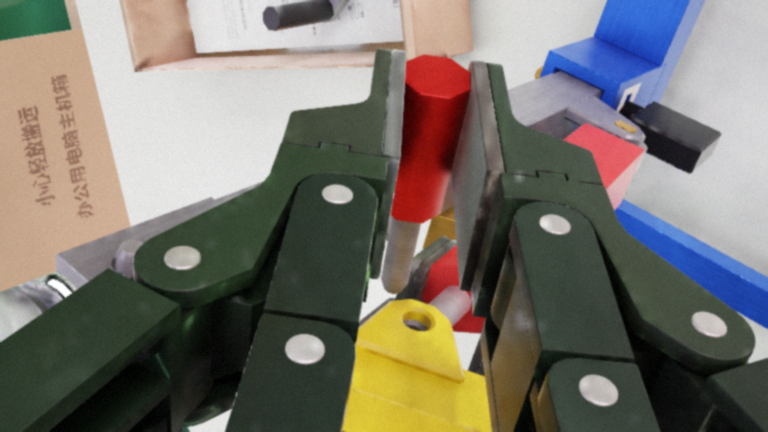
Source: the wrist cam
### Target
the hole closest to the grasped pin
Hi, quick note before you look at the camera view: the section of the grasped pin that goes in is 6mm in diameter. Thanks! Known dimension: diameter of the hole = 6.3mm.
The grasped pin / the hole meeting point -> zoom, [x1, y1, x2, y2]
[300, 160, 510, 370]
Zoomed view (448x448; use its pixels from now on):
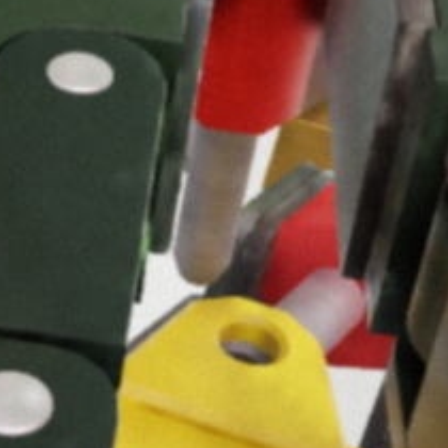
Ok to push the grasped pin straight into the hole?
Not yet. Swing the grasped pin's back end 3.2° right and 14.2° away from the camera, pivoting on its leading end. Shift the grasped pin 7.2 mm right and 5.5 mm toward the camera. Then slide it straight in.
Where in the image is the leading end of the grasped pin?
(198, 269)
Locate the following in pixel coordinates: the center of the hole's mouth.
(250, 340)
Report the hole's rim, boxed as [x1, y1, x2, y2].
[219, 319, 282, 361]
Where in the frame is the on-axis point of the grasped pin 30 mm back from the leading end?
(242, 56)
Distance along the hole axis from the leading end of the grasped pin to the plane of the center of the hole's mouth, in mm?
2.4 mm
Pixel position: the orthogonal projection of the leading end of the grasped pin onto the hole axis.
(257, 322)
